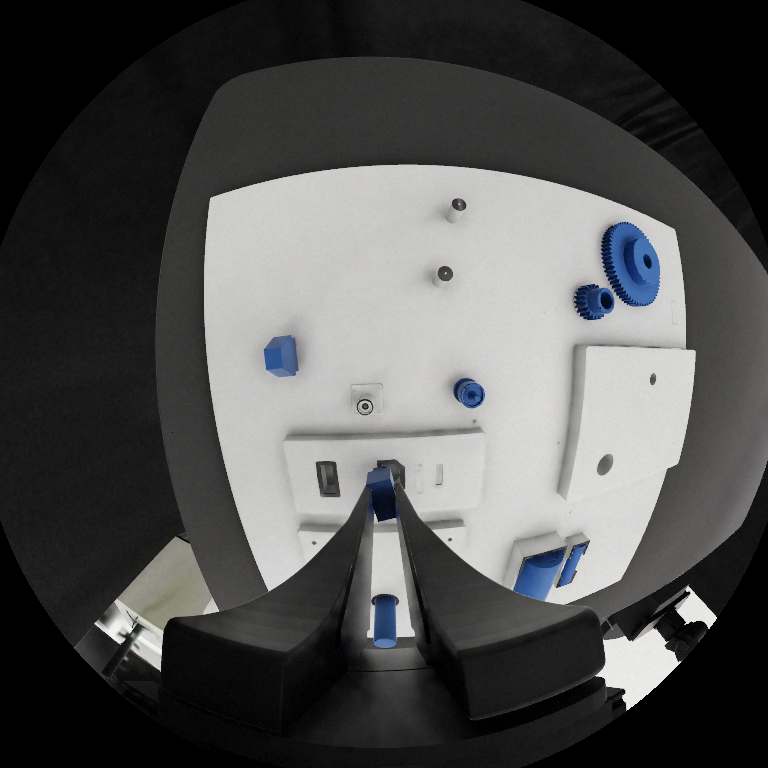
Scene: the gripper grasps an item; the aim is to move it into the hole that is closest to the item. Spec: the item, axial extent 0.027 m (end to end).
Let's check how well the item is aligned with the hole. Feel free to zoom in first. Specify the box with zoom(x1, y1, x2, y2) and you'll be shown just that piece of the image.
zoom(330, 430, 430, 530)
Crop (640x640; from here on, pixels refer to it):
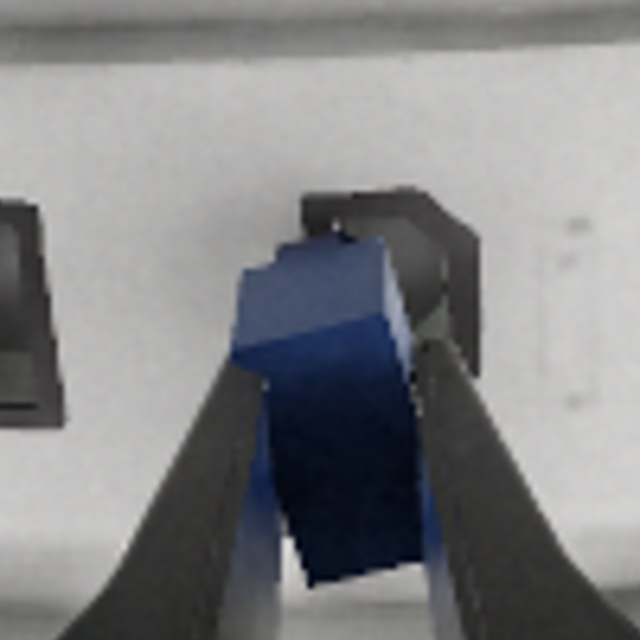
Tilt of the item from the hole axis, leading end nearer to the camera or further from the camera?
further
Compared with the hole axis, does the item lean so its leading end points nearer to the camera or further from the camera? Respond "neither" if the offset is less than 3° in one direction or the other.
further
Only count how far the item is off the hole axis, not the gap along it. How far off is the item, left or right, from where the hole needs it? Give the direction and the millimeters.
4.3 mm left
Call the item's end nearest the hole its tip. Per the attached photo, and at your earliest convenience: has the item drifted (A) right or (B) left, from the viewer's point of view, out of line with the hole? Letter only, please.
B
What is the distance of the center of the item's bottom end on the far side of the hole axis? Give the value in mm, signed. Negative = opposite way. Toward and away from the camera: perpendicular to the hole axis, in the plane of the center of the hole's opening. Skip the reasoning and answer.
-0.1
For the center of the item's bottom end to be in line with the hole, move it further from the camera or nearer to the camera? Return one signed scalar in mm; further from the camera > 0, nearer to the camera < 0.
0.1
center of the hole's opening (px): (393, 310)
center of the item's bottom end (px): (344, 319)
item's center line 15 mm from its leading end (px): (345, 389)
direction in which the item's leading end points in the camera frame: [-0.01, -0.05, 1.00]
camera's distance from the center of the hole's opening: 16.3 cm
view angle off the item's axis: 22°
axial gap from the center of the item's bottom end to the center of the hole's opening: 2.0 mm
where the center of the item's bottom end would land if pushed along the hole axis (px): (345, 309)
